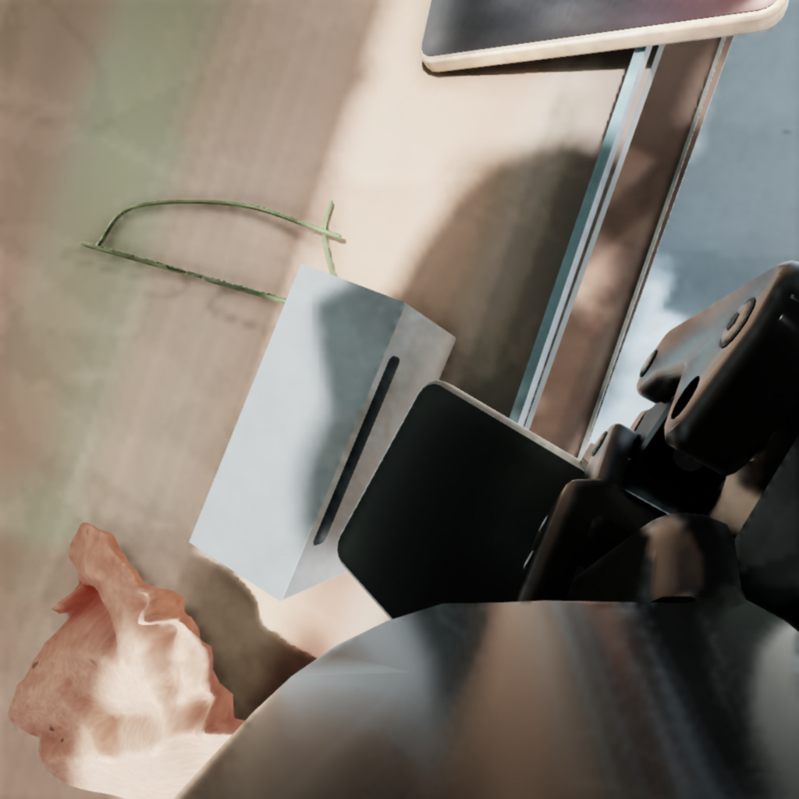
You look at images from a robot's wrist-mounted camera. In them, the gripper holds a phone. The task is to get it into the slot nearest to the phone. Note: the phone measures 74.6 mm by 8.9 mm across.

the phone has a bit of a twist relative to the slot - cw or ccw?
cw
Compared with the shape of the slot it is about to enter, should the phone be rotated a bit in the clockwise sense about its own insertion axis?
No
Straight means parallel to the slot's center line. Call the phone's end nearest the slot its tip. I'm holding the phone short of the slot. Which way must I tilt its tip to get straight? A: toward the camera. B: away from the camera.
A
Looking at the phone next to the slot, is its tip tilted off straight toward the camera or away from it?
Its tip is tilted off away from the camera.
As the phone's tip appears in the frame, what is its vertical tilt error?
Tip tilted up
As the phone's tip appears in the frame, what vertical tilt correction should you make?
Tip tilted down
